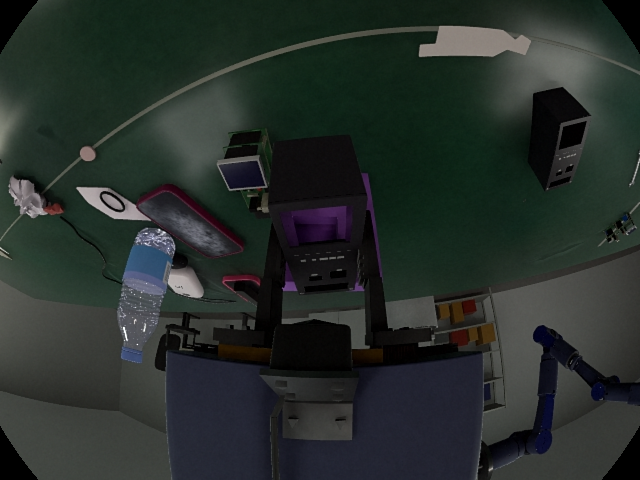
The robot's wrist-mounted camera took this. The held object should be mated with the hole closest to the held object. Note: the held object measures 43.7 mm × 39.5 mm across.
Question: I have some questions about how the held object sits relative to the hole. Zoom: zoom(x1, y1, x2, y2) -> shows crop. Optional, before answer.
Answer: zoom(220, 100, 480, 360)
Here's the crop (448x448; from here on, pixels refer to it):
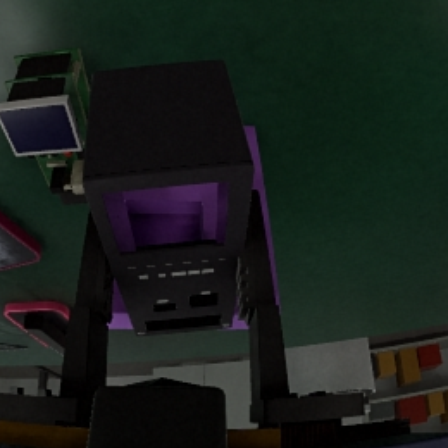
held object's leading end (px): (179, 286)
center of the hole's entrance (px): (161, 239)
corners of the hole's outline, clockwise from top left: (120, 199), (202, 201), (206, 283), (115, 282)
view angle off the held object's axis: 27 degrees
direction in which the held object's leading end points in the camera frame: [0.06, 0.55, 0.83]
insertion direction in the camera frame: [-0.04, 0.49, 0.87]
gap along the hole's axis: 4.8 mm
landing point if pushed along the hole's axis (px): (179, 290)
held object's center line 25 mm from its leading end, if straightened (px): (183, 260)
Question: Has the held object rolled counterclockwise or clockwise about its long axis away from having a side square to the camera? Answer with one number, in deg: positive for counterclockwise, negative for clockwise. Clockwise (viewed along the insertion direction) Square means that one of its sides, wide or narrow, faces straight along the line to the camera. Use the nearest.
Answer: 0
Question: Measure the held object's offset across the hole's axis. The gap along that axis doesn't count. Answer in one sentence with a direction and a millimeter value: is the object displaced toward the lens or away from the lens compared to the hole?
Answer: It is displaced 25.4 mm toward the lens.
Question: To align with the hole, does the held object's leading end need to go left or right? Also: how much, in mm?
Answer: left, 9.9 mm
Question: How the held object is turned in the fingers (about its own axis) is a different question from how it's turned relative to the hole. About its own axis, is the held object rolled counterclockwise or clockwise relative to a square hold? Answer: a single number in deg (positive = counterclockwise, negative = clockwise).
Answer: 5
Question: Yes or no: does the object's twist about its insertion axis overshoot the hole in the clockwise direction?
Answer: No
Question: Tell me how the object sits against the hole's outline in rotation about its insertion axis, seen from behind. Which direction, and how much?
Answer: Counterclockwise, 4 degrees
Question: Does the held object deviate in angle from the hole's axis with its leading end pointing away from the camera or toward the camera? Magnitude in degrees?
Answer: toward, 3 degrees
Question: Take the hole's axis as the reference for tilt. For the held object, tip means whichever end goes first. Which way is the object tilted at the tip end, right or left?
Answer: Right
